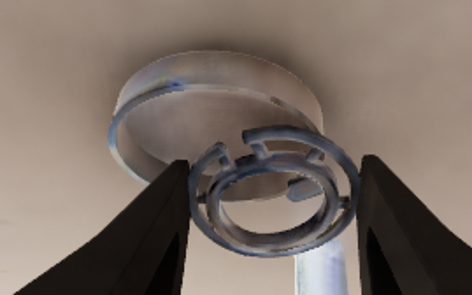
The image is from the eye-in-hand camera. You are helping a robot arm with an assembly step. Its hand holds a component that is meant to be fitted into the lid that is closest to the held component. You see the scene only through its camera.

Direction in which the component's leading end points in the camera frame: [-0.01, -0.58, 0.82]
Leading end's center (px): (270, 192)
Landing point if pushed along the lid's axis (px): (271, 164)
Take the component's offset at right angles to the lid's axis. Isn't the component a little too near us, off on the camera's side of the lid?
No
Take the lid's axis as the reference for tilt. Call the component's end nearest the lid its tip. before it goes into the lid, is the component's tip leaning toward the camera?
no
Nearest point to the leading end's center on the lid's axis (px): (215, 181)
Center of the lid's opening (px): (218, 153)
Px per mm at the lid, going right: 4.5
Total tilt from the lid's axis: 15°
